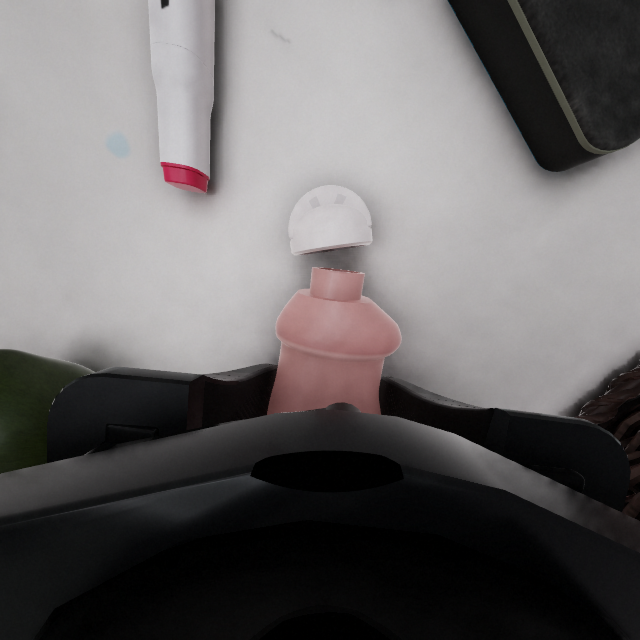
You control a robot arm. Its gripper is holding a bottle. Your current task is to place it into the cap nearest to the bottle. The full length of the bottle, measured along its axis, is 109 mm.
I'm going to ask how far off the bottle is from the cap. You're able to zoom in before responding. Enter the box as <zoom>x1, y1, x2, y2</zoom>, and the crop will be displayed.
<zoom>230, 160, 490, 420</zoom>
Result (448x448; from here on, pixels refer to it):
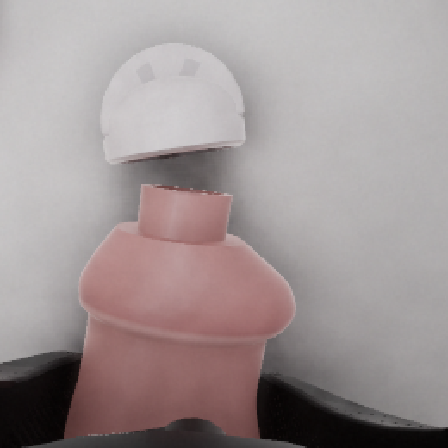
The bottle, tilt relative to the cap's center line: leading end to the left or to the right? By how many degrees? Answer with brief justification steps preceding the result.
Leading end at (186, 189)
50 mm back along its center line: (159, 398)
If it were straight, that would be at (210, 398)
The difference has a component of 50.7 px to the left
At about 4.11 px/mm, that's 50.7 / 4.11 = 12.3 mm
Its back end leans asin(12.3 / 50) = 14° that way, so its leading end points to the right
=> 14° right
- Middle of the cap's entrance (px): (175, 155)
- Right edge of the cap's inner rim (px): (234, 146)
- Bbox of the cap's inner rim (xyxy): [117, 146, 235, 163]
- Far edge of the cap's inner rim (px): (175, 156)
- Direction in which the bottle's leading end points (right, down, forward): [0.11, -0.96, -0.27]
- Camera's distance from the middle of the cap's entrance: 8.2 cm
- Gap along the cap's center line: 7.2 mm
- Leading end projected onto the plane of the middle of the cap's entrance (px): (182, 153)
